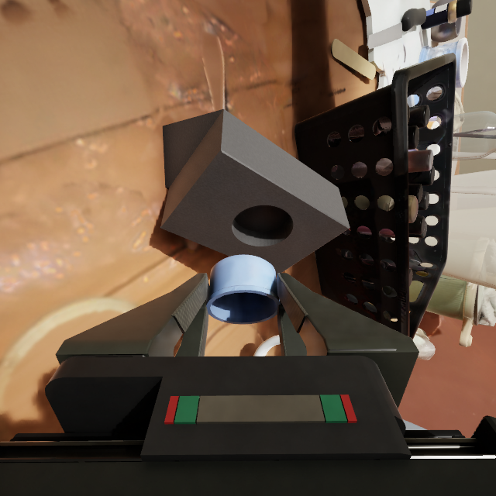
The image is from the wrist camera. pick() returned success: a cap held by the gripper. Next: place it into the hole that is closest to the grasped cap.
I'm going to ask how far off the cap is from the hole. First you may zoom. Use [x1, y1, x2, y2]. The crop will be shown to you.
[110, 130, 310, 330]
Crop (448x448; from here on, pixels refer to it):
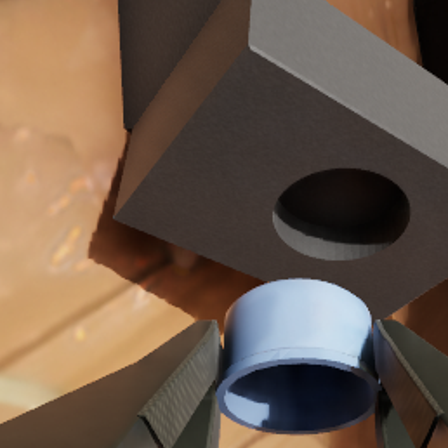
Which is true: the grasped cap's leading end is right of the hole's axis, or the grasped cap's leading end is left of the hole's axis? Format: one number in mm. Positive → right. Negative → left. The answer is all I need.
-11.1
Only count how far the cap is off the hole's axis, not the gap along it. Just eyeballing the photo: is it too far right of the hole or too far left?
It's too far left.
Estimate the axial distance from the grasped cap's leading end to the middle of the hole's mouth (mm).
32.7
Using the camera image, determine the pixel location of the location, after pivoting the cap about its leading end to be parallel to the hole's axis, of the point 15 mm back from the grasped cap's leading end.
(298, 378)
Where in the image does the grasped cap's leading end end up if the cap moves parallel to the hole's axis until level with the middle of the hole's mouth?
(297, 207)
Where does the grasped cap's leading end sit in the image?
(297, 317)
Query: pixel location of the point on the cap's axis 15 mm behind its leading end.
(298, 377)
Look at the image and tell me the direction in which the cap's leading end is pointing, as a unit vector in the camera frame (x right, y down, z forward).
[-0.02, -0.79, 0.61]
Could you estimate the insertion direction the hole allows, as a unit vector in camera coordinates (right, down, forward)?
[-0.01, -0.80, 0.61]
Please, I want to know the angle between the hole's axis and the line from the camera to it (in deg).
49
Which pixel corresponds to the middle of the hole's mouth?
(341, 218)
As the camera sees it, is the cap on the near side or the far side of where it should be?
the near side
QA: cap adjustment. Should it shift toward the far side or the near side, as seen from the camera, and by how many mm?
Far side, 4.7 mm
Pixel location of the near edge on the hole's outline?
(342, 168)
